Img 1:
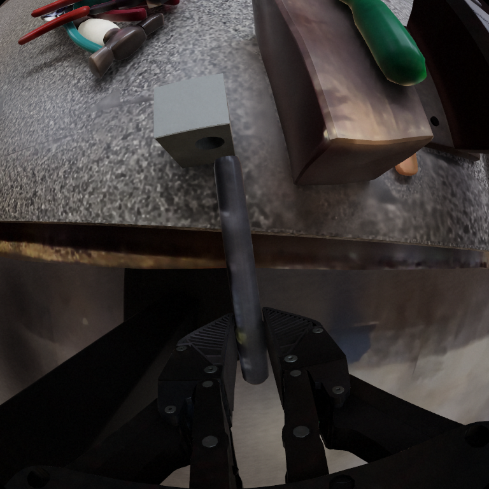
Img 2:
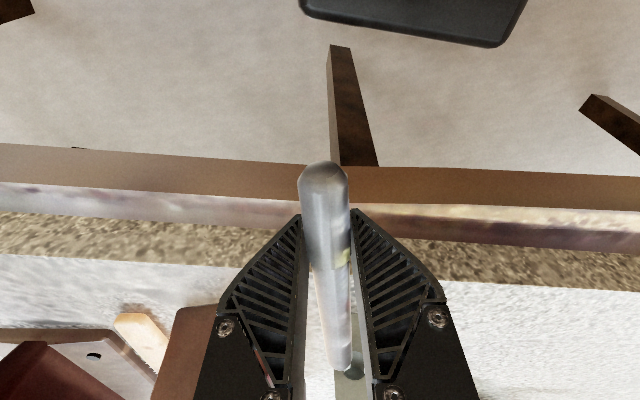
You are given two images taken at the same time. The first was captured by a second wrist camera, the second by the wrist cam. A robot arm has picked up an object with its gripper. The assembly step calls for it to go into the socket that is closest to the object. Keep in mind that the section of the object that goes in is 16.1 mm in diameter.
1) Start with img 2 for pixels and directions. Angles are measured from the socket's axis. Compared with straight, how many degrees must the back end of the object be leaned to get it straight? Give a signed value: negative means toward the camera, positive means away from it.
-4°
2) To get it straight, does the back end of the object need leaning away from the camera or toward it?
Toward the camera
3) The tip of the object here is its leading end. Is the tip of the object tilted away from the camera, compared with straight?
No
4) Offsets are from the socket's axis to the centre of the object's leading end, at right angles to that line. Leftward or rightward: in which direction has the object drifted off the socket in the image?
Leftward
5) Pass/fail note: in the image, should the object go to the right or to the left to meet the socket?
To the right
